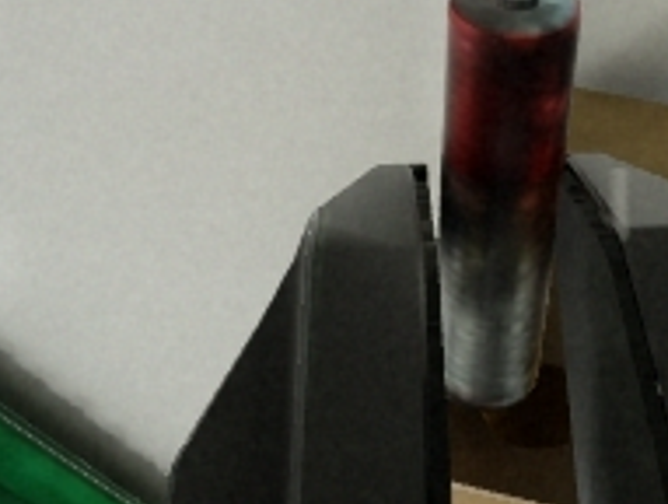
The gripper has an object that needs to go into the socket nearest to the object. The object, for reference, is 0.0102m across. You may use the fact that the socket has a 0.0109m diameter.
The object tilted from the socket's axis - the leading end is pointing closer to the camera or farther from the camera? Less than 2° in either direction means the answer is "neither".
neither
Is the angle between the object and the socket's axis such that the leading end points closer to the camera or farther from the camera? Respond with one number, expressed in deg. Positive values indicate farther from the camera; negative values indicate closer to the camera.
-0.8
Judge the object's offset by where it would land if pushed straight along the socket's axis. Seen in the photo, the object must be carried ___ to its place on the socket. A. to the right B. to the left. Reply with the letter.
A
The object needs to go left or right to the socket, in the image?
Right
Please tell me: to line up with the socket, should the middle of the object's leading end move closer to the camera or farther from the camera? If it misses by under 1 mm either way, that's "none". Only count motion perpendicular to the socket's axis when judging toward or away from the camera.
Closer
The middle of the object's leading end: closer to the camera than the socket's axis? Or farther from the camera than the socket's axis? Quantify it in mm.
Farther, 2.0 mm
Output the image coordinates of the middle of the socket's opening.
(537, 404)
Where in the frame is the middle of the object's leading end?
(484, 375)
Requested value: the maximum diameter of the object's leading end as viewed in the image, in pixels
105 px
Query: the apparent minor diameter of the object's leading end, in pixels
78 px
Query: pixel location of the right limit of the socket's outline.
(592, 409)
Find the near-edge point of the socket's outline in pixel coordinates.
(533, 449)
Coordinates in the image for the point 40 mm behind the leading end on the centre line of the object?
(512, 34)
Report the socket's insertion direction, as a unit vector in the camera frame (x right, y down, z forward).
[-0.02, 0.83, 0.56]
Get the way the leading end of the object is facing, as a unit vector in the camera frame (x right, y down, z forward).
[-0.03, 0.84, 0.55]
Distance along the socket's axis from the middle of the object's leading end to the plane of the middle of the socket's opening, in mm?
1.3 mm
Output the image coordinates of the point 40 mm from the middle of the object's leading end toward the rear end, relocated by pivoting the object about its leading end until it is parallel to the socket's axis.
(505, 38)
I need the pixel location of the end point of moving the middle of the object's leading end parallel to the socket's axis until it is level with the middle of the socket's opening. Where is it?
(483, 384)
